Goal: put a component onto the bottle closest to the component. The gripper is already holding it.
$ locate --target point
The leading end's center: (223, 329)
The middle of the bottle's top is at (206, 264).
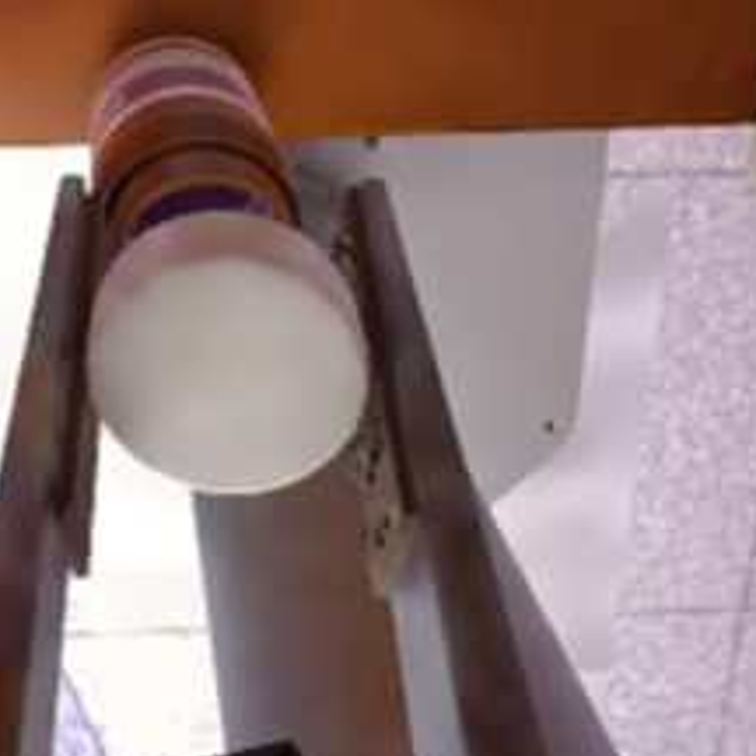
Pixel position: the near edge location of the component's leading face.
(197, 211)
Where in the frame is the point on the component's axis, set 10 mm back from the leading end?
(226, 376)
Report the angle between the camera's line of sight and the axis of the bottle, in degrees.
32 degrees
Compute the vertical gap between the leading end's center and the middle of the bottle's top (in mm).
17.5 mm
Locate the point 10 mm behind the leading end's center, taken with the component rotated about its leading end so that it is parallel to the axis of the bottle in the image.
(234, 376)
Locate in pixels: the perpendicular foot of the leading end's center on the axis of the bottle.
(222, 331)
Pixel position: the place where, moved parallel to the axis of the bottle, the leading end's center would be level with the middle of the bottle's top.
(208, 263)
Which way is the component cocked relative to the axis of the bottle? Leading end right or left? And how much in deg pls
right, 6 degrees
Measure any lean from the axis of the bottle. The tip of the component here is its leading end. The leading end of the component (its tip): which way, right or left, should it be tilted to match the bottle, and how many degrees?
Left, 6°
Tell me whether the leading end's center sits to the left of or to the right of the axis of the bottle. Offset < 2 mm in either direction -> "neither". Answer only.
neither
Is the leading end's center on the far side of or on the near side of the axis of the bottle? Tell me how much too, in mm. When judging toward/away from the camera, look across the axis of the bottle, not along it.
near side, 0.2 mm
